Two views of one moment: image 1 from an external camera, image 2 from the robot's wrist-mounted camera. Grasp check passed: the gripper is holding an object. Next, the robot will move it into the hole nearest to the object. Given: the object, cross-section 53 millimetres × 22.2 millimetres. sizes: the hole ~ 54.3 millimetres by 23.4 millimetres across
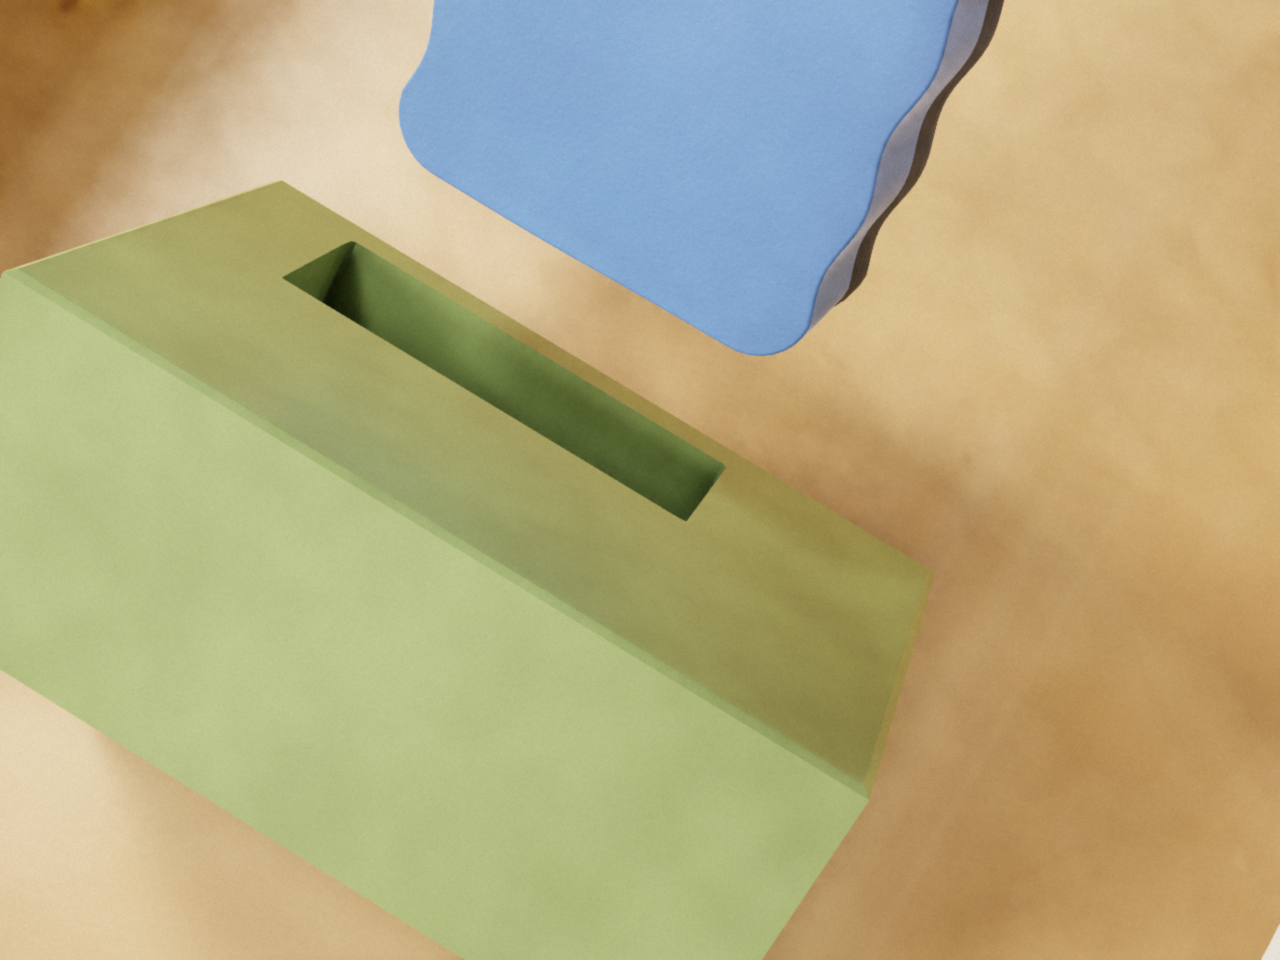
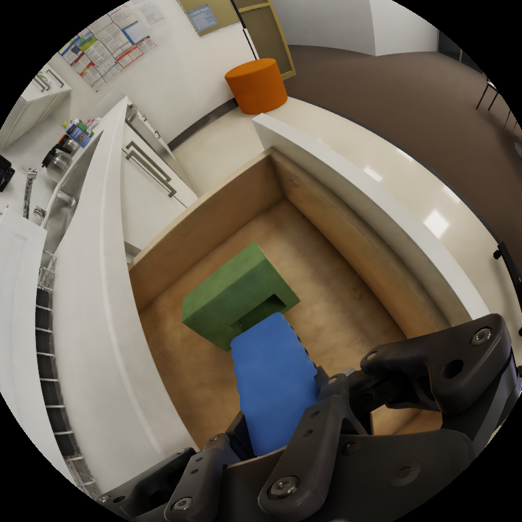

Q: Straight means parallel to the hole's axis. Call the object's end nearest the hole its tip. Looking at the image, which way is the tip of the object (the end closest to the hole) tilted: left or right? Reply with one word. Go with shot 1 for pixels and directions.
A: right
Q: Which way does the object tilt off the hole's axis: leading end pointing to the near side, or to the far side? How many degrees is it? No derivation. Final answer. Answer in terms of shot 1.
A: Far side, 9°
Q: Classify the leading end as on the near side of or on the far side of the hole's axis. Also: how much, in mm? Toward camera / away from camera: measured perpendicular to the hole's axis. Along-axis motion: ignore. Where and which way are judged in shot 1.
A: Near side, 2 mm
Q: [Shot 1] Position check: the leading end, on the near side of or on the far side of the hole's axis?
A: Near side
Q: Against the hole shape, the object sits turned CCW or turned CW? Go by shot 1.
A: CW
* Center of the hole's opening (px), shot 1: (510, 373)
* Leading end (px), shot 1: (612, 236)
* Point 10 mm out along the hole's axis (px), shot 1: (548, 302)
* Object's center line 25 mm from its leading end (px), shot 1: (700, 39)
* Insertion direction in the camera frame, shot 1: [-0.46, 0.81, 0.36]
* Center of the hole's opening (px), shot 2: (258, 316)
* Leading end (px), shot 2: (260, 333)
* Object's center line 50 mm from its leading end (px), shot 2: (275, 374)
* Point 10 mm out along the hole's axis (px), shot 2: (261, 323)
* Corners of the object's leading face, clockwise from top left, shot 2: (231, 338), (277, 310), (288, 326), (245, 352)
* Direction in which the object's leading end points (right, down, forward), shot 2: [-0.21, -0.29, 0.93]
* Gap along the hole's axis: 21 mm
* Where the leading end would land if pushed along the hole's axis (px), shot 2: (254, 317)
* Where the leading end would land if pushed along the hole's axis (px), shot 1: (529, 390)
